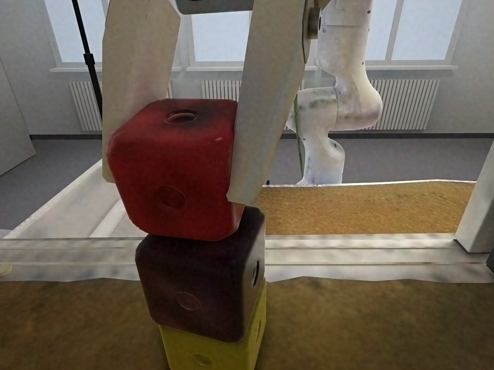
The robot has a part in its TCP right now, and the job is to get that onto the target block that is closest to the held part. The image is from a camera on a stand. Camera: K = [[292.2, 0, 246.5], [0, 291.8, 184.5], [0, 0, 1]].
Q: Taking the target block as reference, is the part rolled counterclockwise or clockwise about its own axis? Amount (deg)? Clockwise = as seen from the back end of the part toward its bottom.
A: 5 degrees counterclockwise
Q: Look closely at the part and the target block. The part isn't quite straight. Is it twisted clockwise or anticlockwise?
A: anticlockwise
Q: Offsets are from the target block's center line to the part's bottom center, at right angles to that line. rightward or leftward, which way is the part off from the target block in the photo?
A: leftward
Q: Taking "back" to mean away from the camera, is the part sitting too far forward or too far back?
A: too far back
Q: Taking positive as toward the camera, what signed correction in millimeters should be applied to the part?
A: +5.1 mm
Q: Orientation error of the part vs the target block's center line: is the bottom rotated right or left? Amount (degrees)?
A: 4 degrees right
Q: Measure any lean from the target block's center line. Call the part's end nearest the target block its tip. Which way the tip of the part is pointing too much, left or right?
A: It points too much to the right.
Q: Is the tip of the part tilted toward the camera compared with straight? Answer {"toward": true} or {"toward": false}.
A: {"toward": false}
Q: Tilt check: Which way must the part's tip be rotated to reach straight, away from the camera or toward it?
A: The tip must be rotated 6° toward the camera.
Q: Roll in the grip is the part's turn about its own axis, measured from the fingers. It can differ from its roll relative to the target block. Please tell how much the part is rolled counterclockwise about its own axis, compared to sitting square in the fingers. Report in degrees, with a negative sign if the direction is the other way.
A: +6
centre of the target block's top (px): (205, 224)
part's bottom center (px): (198, 206)
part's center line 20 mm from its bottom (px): (189, 156)
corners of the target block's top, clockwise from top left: (182, 193), (264, 205), (237, 270), (132, 248)
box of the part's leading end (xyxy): [133, 177, 253, 246]
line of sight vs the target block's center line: 53 degrees
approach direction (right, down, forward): [0.01, 0.87, 0.49]
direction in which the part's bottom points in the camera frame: [0.05, 0.81, 0.59]
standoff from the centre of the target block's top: 4.3 mm
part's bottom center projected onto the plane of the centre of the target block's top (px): (200, 216)
